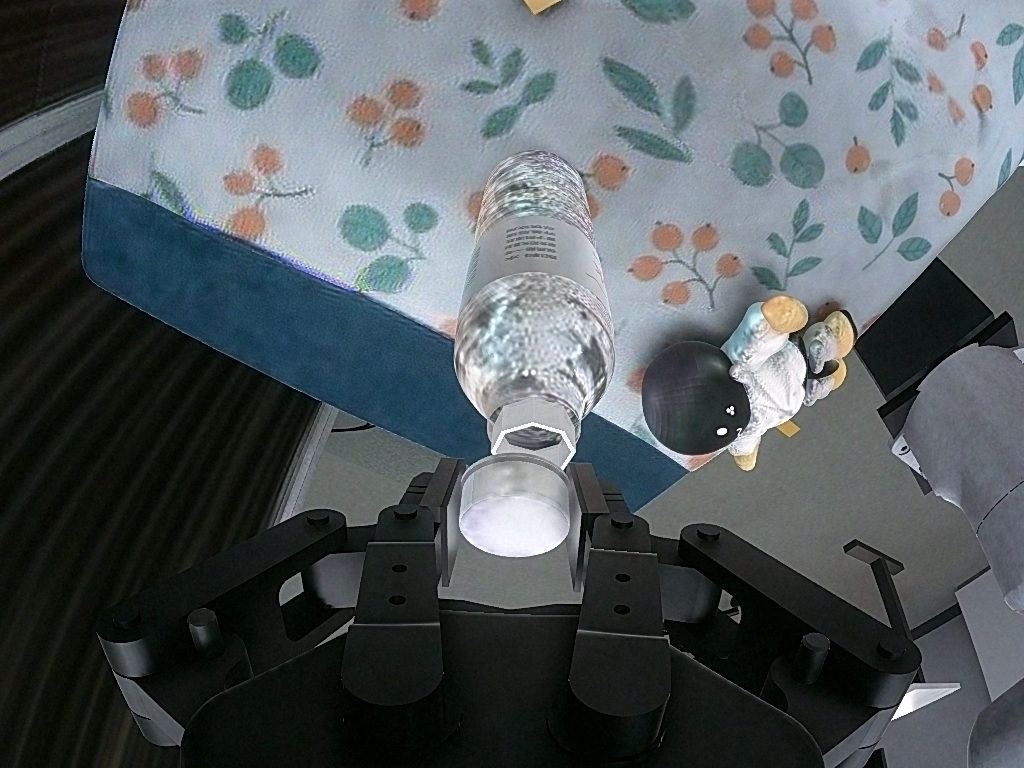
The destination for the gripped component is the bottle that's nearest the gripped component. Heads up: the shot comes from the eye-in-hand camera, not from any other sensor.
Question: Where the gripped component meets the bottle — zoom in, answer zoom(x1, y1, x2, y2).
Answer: zoom(420, 370, 620, 570)
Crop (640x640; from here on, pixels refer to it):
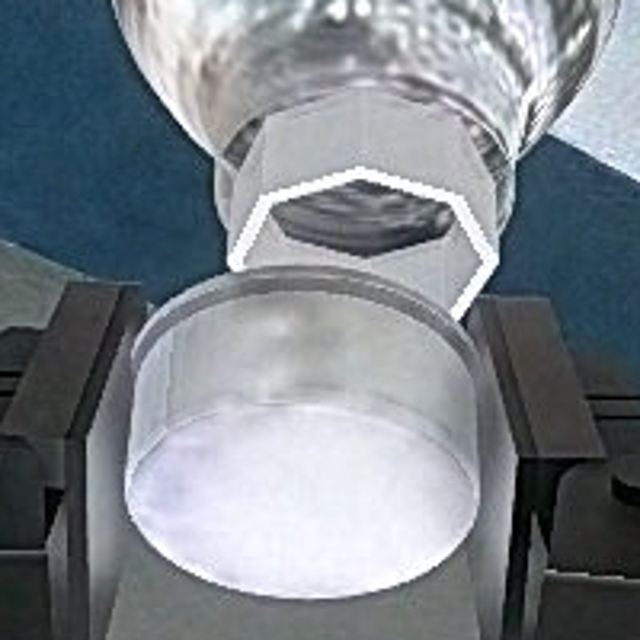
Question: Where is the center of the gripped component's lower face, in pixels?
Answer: [305, 382]
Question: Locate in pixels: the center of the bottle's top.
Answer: [362, 263]
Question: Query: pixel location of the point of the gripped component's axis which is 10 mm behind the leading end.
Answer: [302, 473]
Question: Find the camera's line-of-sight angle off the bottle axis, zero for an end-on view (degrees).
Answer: 49°
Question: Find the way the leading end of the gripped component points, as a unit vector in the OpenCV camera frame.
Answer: [0.03, -0.64, 0.77]
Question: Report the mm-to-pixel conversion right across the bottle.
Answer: 10.5
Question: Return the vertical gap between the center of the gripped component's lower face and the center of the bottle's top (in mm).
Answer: 15.2 mm
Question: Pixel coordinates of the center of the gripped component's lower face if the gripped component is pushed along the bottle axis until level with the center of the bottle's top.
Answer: [310, 255]
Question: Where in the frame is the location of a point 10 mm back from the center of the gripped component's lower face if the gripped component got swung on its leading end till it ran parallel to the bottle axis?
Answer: [301, 475]
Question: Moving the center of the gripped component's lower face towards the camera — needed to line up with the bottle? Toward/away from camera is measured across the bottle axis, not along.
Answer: no
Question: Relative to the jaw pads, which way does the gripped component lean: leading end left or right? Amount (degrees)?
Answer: 0°
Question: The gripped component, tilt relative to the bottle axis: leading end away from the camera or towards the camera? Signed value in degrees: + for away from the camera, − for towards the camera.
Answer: 2
